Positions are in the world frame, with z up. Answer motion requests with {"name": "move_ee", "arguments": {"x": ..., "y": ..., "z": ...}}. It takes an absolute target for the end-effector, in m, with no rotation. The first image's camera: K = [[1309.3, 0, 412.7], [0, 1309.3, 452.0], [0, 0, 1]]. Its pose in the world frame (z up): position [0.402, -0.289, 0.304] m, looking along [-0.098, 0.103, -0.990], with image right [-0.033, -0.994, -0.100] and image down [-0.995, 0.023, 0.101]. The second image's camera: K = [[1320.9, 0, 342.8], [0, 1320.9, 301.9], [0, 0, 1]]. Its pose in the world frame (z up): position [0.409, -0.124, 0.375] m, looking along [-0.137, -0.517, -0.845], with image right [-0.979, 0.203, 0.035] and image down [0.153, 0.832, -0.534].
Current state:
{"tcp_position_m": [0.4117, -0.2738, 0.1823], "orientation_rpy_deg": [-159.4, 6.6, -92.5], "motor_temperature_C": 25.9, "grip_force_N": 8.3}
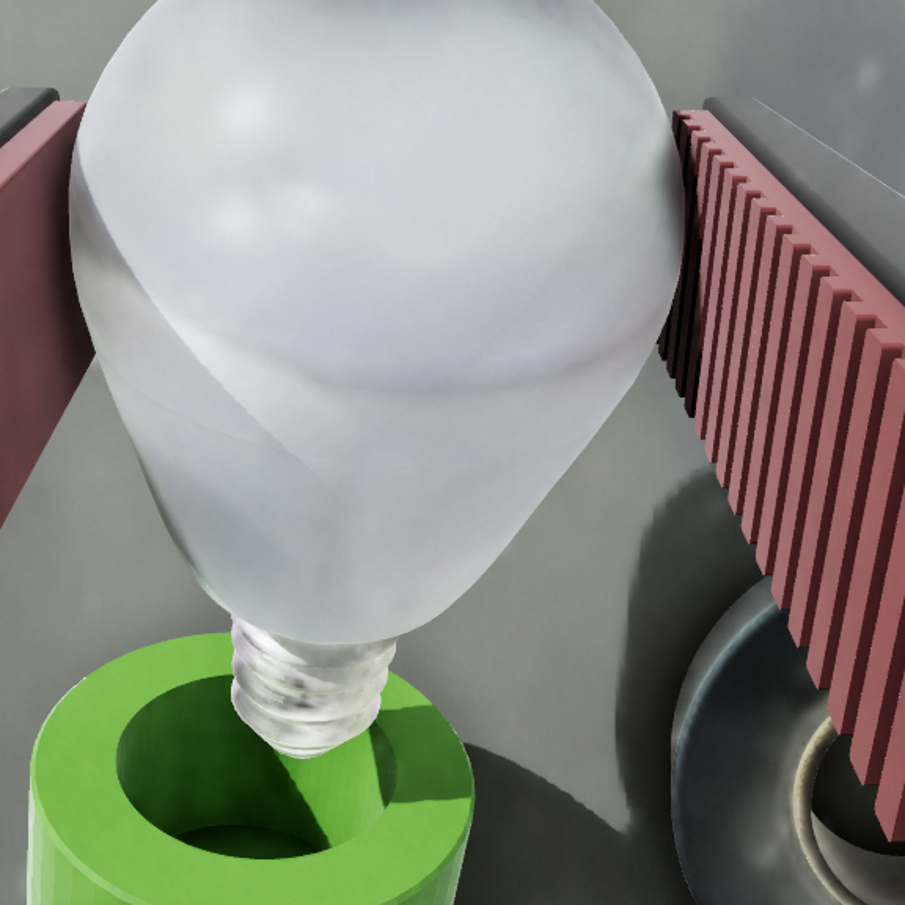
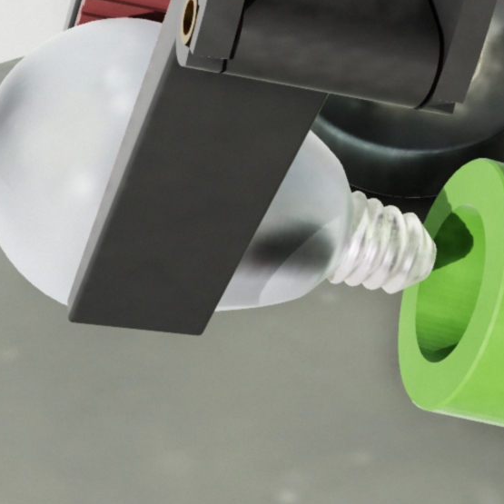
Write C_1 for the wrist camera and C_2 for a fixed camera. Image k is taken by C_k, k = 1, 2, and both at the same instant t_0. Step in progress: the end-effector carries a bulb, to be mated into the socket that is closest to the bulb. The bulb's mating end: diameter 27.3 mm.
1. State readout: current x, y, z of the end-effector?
[0.4117, -0.2738, 0.1823]
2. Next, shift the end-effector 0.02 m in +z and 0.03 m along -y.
{"name": "move_ee", "arguments": {"x": 0.4117, "y": -0.3038, "z": 0.2023}}
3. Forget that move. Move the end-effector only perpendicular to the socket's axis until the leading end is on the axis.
{"name": "move_ee", "arguments": {"x": 0.4125, "y": -0.2696, "z": 0.1828}}
